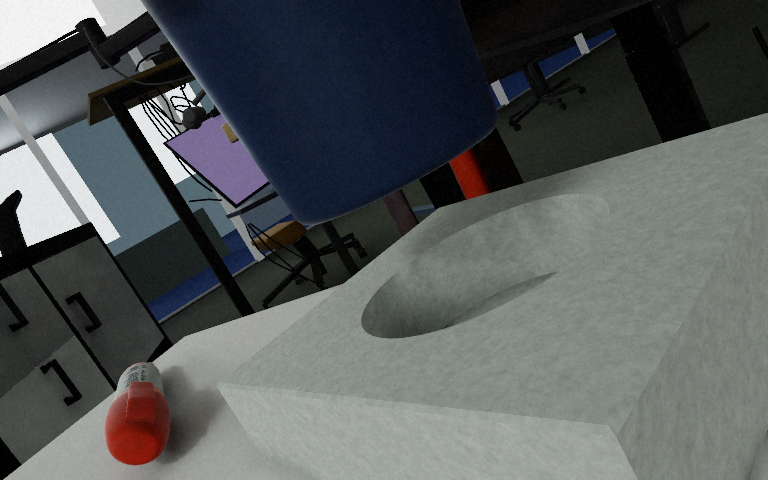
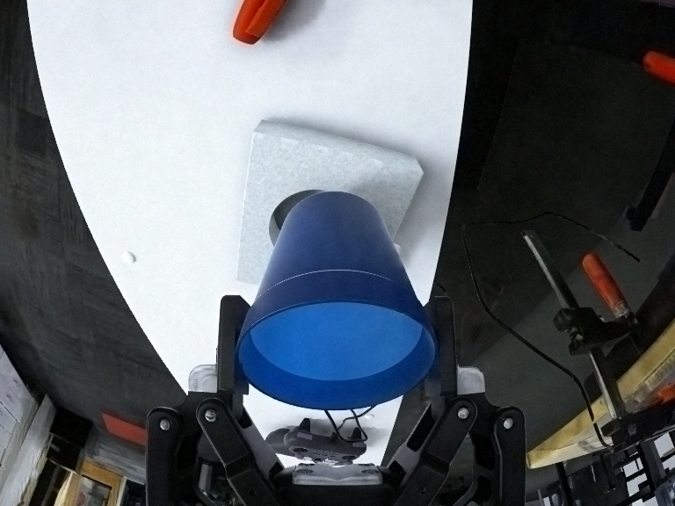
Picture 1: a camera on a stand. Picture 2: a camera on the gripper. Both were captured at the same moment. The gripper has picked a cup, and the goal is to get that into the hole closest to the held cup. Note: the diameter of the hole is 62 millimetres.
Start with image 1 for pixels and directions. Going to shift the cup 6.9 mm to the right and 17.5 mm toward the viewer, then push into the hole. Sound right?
Yes. It's already straight, so go ahead.
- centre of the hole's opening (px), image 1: (476, 259)
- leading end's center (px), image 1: (399, 174)
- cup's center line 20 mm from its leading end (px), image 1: (362, 103)
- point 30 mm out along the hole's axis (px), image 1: (416, 145)
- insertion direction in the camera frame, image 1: [0.48, 0.85, 0.20]
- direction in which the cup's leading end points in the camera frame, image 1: [0.46, 0.86, 0.20]
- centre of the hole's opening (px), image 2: (316, 232)
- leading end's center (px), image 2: (333, 234)
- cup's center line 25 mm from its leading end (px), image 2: (334, 264)
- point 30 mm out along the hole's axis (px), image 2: (314, 263)
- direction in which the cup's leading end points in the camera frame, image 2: [-0.02, -0.63, 0.78]
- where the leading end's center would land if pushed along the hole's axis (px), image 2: (334, 212)
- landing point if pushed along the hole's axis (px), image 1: (442, 254)

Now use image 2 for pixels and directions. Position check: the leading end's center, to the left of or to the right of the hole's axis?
right
